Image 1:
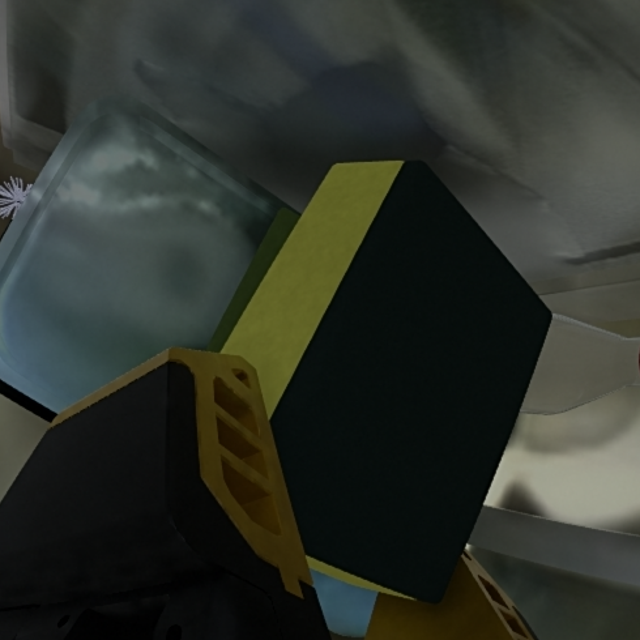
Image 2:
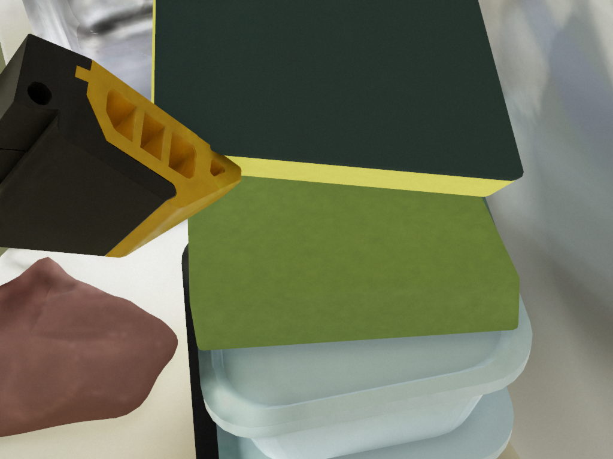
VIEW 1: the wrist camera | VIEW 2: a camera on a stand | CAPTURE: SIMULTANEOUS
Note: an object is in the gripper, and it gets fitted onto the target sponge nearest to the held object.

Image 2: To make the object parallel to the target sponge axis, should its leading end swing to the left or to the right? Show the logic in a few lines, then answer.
Leading end at (313, 91)
20 mm back along its center line: (319, 50)
If it were straight, that would be at (310, 40)
The difference has a component of 8.4 px to the right
At about 3.32 px/mm, that's 8.4 / 3.32 = 2.5 mm
Its rear end leans asin(2.5 / 20) = 7° that way, so its leading end points to the left
=> Right
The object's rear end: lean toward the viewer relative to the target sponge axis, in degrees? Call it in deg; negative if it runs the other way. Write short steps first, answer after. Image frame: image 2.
Leading end at (313, 91)
20 mm back along its center line: (319, 50)
If it were straight, that would be at (310, 40)
The difference has a component of 8.6 px toward the viewer
At about 2.02 px/mm, that's 8.6 / 2.02 = 4.3 mm
Its rear end leans asin(4.3 / 20) = 12° that way, so its leading end points away from the viewer
=> 12
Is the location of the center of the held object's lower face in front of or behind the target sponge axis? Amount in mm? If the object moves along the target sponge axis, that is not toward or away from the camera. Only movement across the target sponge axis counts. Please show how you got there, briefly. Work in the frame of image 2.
Image 2: leading end at (313, 91), target sponge at (337, 216)
Image 1: leading end at (353, 381), target sponge at (312, 377)
Let g be the gap along the axis, d the offset away from image 2's camera, and s the offset to the right in image 2
s ≈ -5.7 mm
In image 2 it looks 40.1 mm out along the axis: 0.69 g + 0.73 d + 0.01 s = 40.1
In image 1 it looks 11.0 mm out along the axis: 0.43 g - 0.78 d + 0.45 s = 11.0
Solving: g = 48.4 mm, d = 9.3 mm
=> 9.3 mm behind
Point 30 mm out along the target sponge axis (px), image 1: (354, 380)
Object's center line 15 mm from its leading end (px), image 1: (393, 383)
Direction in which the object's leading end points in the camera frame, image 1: [-0.74, 0.13, 0.66]
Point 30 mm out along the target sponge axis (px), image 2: (335, 153)
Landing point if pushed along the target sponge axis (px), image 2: (320, 198)
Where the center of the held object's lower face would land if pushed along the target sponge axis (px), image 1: (284, 376)
